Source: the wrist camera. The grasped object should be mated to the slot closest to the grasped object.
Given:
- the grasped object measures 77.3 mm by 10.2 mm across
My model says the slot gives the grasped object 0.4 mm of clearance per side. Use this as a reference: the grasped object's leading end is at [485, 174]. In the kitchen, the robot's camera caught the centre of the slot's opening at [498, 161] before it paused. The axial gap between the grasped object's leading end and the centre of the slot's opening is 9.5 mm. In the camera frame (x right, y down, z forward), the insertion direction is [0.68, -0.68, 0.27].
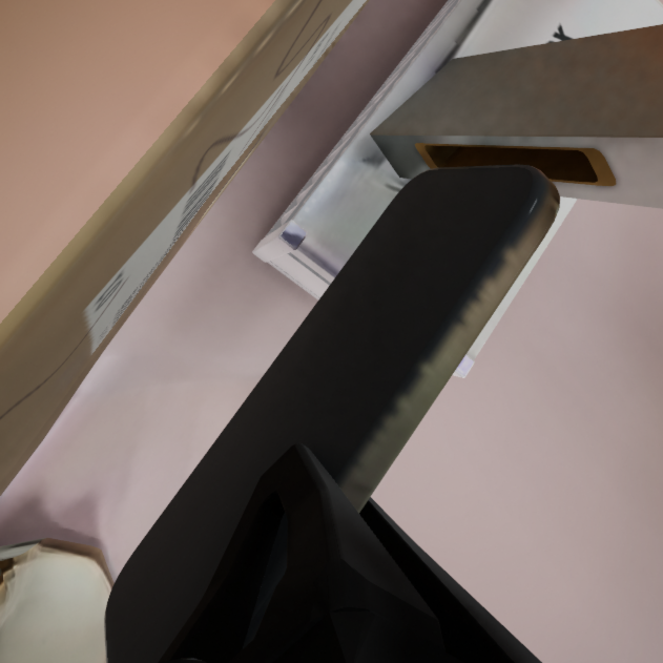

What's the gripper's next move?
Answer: Swing the grasped object's back end 9.3° toward the top of the picture and 5.0° nearer to the camera, pivoting on its leading end. Roll it 5.8° clockwise, as seen from its back end. Move the grasped object 7 mm further from the camera. Then push it straight in.
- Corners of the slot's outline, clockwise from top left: [422, 145], [583, 150], [600, 183], [438, 169]
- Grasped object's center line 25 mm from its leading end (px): [437, 241]
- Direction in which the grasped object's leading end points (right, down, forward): [0.57, -0.80, 0.19]
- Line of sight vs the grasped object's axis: 69.3°
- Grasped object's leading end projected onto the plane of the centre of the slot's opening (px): [505, 153]
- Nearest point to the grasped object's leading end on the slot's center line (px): [478, 181]
